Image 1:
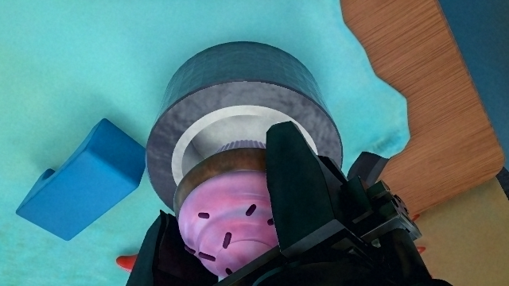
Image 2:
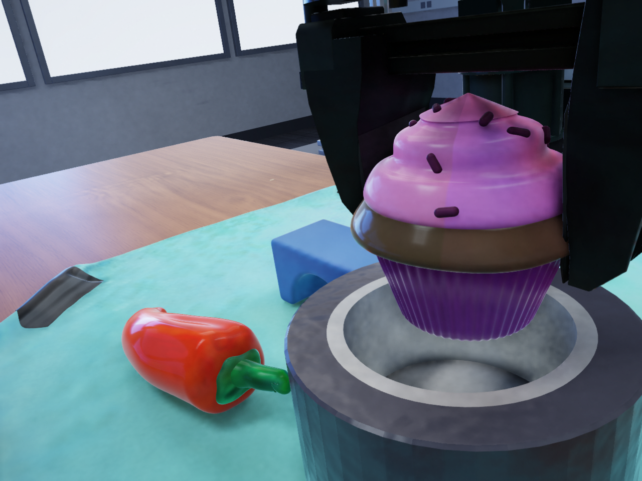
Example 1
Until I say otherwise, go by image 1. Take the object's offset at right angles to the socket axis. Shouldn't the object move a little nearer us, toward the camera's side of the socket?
No

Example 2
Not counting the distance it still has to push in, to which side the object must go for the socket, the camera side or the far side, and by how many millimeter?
To the far side, 3 mm.

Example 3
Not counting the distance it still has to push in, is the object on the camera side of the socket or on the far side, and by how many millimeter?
On the camera side, 3 mm.
